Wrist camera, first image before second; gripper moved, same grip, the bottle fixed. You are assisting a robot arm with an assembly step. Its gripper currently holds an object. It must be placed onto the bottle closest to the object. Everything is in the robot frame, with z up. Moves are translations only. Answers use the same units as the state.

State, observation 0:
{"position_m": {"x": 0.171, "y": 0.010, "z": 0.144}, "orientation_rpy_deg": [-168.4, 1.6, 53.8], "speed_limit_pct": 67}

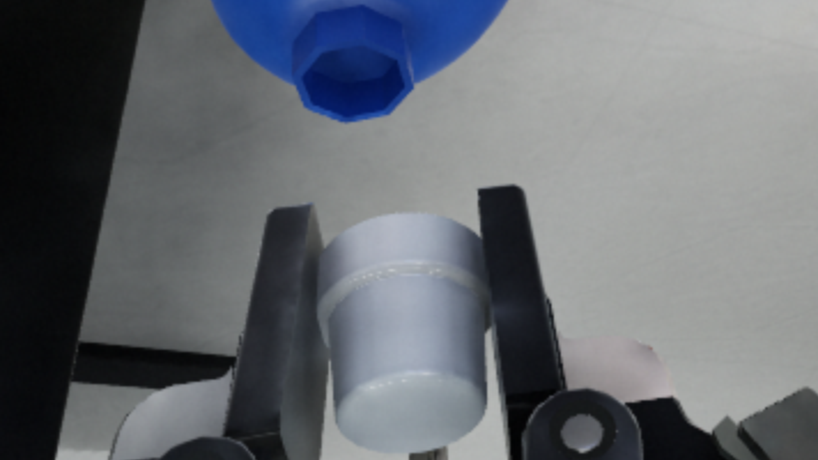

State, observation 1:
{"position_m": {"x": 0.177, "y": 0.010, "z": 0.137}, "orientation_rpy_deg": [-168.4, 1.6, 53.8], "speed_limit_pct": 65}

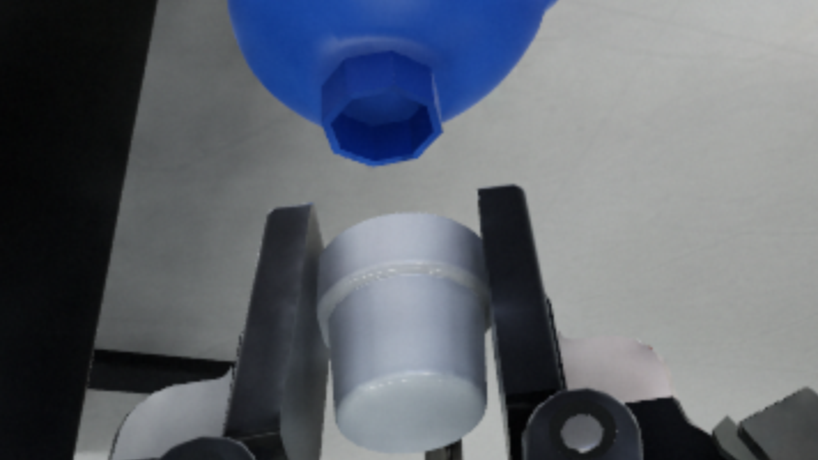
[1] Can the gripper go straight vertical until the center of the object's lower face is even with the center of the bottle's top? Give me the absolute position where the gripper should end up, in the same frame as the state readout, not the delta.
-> {"x": 0.177, "y": 0.010, "z": 0.110}
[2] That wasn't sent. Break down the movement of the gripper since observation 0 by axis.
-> {"x": 0.006, "y": 0.000, "z": -0.007}
